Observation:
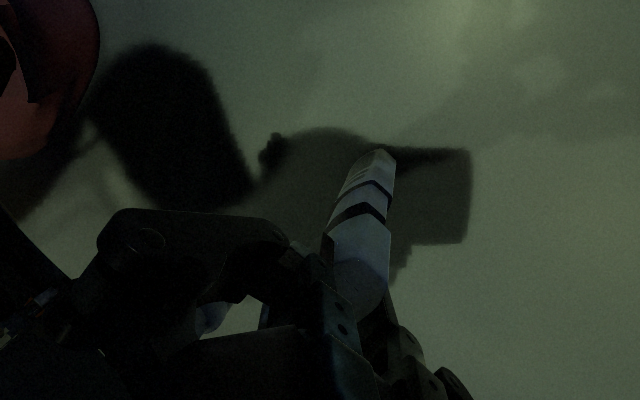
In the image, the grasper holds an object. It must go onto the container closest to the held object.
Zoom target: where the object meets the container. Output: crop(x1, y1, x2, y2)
crop(260, 170, 420, 330)
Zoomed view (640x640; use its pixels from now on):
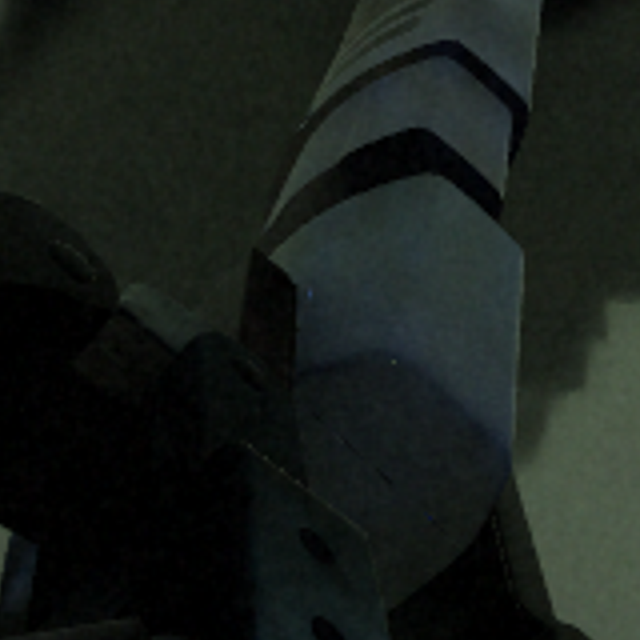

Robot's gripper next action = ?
Move the object 2.3 mm to the left and 5.3 mm nearer to the camera. Then guide it straight on.
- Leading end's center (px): (364, 313)
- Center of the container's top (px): (365, 252)
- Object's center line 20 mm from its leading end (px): (340, 396)
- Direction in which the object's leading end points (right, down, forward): [0.23, -0.37, 0.90]
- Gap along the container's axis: 6.7 mm
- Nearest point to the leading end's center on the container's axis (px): (357, 276)
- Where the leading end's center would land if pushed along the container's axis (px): (371, 288)
